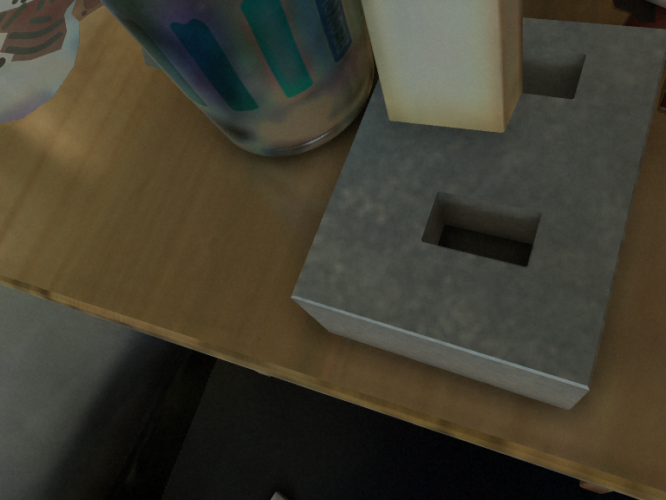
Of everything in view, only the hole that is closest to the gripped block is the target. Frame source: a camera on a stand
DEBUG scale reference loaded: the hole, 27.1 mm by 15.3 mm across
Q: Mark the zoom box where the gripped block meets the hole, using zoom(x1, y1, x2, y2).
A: zoom(296, 0, 666, 370)
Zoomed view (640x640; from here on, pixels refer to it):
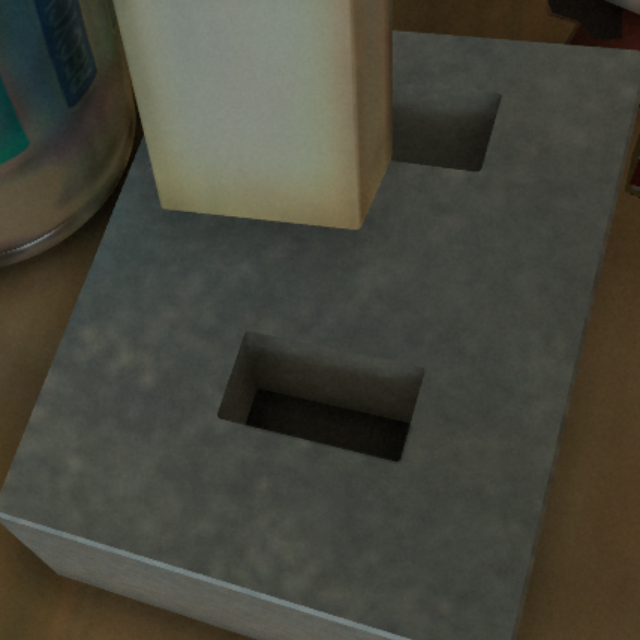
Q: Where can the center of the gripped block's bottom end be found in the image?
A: (274, 184)
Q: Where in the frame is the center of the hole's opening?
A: (318, 393)
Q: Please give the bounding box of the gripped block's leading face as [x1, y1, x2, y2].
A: [160, 142, 393, 232]
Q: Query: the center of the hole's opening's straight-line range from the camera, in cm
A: 14.6 cm
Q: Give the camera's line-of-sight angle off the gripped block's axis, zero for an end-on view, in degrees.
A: 52.0 degrees
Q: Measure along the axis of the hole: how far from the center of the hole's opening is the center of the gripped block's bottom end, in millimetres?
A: 30 mm
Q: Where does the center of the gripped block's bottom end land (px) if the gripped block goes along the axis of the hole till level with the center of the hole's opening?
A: (287, 299)
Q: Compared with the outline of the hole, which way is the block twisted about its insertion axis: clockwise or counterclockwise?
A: It's twisted clockwise.
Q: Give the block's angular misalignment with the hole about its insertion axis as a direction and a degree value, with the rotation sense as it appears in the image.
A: clockwise 1.6 deg
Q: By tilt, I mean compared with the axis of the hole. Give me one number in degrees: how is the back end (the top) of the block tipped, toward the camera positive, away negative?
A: -15.6°
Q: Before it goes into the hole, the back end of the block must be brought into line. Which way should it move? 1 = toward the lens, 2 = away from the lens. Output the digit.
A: 1
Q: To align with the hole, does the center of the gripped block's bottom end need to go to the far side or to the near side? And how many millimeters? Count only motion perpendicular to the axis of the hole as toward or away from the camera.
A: near side, 16 mm
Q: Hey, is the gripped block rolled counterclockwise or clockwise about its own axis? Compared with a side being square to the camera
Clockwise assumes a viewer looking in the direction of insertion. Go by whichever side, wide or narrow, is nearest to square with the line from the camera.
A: clockwise
